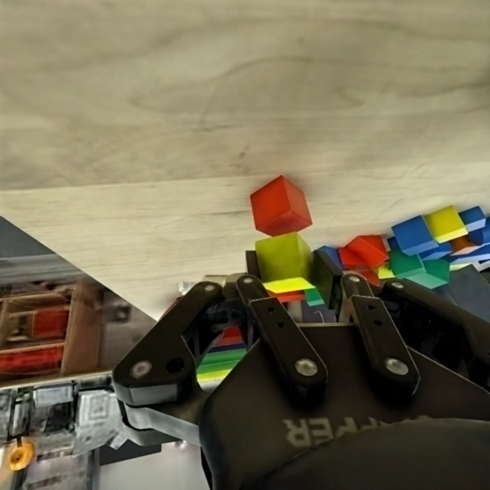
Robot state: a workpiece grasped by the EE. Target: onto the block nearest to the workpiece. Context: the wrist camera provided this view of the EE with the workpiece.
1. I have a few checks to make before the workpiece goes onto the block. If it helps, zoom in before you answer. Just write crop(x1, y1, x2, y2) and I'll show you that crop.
crop(260, 190, 370, 300)
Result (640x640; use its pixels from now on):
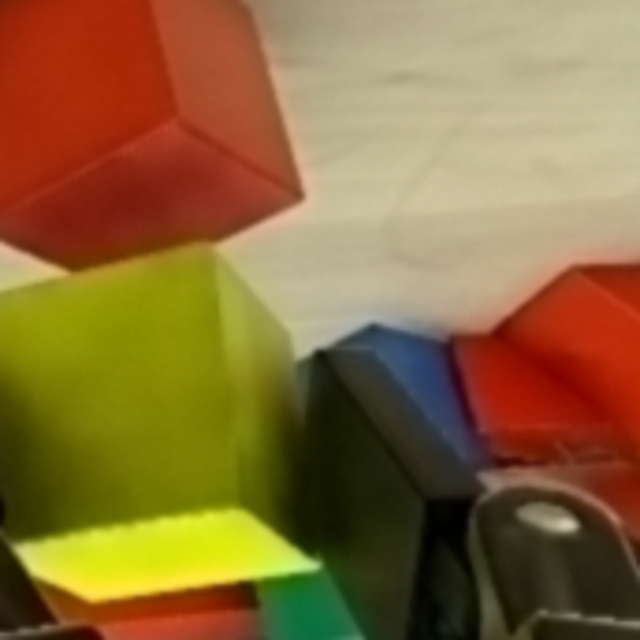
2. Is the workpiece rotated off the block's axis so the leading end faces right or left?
right
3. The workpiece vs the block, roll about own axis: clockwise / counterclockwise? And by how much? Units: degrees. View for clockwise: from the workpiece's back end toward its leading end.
clockwise, 12°
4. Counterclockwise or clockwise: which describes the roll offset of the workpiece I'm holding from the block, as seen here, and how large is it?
Clockwise, 12°.
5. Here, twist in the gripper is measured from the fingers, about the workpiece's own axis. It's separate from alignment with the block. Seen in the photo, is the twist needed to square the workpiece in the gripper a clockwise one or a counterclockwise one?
It's a clockwise twist.
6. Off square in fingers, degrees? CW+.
-31°
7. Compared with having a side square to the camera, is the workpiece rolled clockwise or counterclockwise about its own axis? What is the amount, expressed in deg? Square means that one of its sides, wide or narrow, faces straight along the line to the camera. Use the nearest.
counterclockwise, 20°
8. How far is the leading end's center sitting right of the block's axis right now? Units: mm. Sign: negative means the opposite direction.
-3
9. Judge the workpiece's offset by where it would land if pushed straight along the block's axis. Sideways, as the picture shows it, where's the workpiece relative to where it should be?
Too far left
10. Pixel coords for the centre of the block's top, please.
(142,217)
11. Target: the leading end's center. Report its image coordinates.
(134,314)
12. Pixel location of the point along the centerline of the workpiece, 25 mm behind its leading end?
(153,523)
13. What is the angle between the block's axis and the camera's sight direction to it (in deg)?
63°
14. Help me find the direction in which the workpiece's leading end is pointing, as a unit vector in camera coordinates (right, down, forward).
[-0.02, -0.92, 0.40]
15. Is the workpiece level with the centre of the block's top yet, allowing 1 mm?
no
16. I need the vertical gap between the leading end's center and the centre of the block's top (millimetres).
12 mm
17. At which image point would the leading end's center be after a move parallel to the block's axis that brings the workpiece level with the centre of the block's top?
(114,224)
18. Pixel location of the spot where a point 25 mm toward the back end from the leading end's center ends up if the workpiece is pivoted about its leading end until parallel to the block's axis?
(179,519)
